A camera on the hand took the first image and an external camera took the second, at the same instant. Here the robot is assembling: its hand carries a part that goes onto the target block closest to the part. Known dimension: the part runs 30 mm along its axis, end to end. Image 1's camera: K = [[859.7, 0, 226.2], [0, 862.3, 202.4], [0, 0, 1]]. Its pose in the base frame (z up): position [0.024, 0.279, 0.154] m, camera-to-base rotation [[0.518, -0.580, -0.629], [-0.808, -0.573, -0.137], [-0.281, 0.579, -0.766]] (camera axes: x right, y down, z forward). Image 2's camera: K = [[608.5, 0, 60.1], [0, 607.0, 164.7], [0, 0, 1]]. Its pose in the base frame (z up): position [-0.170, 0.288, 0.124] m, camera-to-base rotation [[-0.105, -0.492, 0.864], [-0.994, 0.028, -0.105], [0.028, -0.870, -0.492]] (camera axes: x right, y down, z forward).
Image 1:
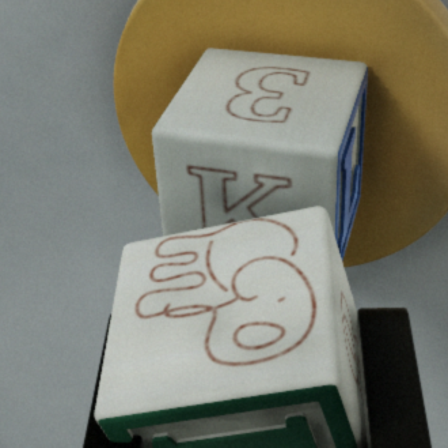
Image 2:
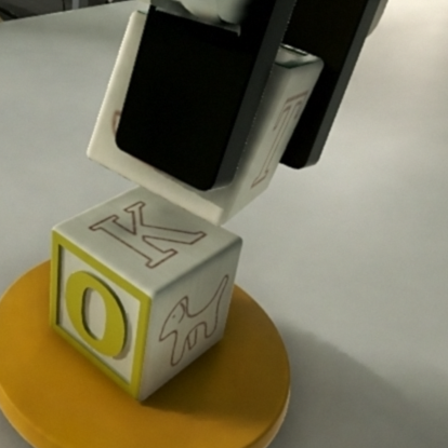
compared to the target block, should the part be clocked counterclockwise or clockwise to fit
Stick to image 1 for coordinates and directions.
clockwise

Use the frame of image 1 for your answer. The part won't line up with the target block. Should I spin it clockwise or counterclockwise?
Spin it 13.3° clockwise.

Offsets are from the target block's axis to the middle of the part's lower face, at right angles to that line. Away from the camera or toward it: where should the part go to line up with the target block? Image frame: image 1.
Toward it

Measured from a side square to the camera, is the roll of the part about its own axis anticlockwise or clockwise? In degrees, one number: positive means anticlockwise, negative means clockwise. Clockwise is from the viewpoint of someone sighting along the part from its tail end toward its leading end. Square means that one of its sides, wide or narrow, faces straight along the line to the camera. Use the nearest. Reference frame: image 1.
16.2

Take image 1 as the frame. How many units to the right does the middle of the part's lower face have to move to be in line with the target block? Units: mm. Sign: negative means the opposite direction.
-5.3

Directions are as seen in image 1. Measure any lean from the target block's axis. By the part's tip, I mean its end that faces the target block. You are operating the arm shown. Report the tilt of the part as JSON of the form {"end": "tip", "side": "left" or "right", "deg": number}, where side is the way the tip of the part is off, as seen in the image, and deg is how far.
{"end": "tip", "side": "left", "deg": 15.1}

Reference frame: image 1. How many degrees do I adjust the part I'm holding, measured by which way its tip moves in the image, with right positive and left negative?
15.1°
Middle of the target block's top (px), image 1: [243, 218]
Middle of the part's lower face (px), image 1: [249, 291]
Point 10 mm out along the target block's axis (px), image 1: [226, 256]
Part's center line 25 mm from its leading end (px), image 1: [246, 433]
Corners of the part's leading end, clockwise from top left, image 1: [120, 240], [325, 200], [365, 337], [186, 366]
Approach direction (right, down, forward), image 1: [0.28, -0.58, 0.77]
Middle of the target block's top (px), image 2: [147, 231]
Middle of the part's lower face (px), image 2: [178, 175]
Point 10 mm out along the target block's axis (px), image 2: [152, 192]
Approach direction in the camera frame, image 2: [-0.03, 0.87, 0.49]
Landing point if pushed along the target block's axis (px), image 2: [171, 229]
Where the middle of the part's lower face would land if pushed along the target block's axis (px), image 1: [271, 236]
